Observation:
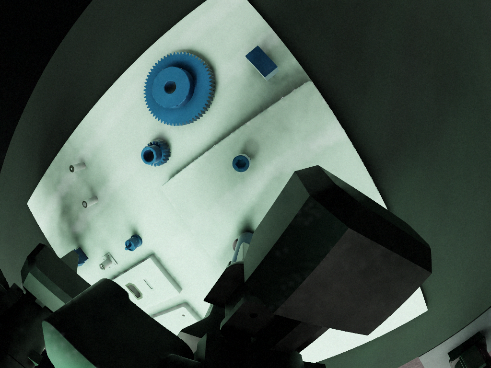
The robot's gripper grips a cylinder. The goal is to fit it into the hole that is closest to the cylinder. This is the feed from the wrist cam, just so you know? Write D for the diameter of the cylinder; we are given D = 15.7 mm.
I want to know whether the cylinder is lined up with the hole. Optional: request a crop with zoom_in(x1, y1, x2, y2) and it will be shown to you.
zoom_in(200, 180, 300, 280)
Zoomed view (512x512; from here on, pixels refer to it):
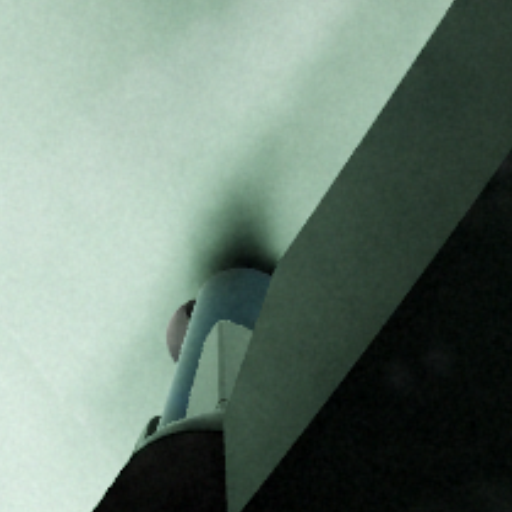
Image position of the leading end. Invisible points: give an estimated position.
[244, 309]
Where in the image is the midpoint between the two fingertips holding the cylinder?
[215, 393]
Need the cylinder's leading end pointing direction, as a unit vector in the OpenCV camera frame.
[0.12, -0.29, 0.95]
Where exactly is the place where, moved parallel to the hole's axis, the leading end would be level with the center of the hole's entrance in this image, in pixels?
[247, 301]
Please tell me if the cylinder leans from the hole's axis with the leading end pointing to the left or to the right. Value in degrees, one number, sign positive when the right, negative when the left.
-4
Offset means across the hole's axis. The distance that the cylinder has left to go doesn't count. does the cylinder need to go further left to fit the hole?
yes
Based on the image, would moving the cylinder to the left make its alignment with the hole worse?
No
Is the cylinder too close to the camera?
Yes.
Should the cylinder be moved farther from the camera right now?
Yes
